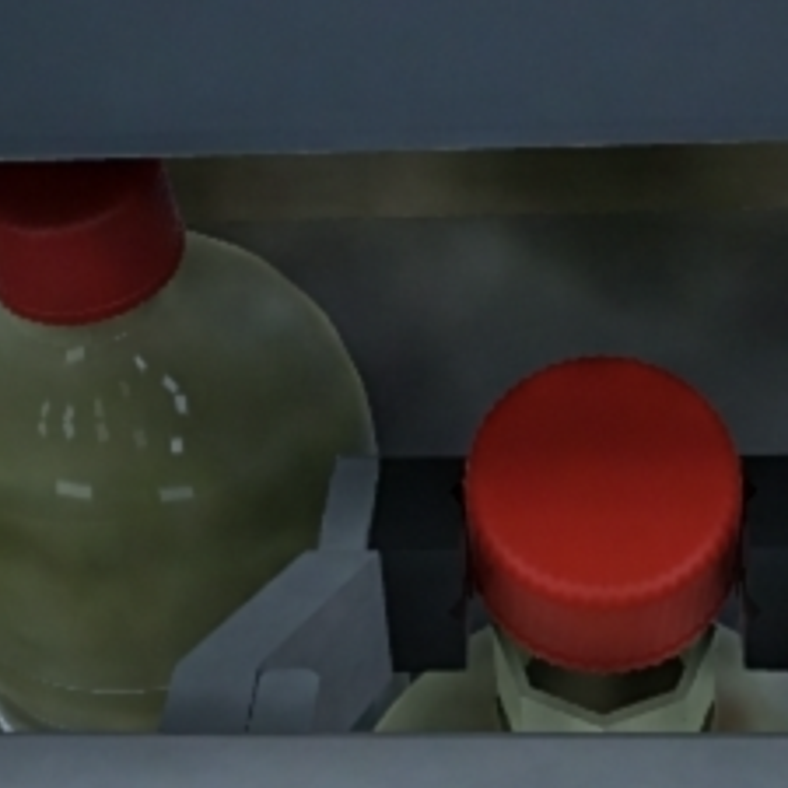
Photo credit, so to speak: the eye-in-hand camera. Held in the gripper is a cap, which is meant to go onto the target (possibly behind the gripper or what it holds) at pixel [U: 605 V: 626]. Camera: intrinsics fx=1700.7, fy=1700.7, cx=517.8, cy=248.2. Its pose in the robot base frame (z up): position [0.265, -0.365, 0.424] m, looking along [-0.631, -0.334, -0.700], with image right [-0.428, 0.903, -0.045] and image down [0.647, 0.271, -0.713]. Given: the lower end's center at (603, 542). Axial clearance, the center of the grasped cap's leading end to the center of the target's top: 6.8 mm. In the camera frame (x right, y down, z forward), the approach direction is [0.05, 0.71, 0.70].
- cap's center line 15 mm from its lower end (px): (602, 486)
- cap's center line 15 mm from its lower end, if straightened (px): (601, 459)
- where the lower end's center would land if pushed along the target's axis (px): (603, 576)
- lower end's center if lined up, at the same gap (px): (604, 592)
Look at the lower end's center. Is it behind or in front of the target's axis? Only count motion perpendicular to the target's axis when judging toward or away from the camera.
behind
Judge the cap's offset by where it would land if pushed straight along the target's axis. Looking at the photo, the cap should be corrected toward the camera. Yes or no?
Yes
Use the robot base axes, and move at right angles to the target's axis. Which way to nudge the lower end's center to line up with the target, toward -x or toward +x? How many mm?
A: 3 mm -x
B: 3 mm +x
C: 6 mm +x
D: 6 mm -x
C
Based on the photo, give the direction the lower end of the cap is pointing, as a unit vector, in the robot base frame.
[-0.21, -0.10, -0.97]
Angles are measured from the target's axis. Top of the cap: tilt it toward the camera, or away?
Away
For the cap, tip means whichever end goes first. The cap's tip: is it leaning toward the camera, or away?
away
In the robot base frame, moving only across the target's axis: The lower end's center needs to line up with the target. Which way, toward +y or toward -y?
+y
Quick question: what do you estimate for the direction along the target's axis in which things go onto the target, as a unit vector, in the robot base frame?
[0.00, 0.00, -1.00]
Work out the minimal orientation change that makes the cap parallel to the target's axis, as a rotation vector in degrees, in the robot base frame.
[6, -12, 0]
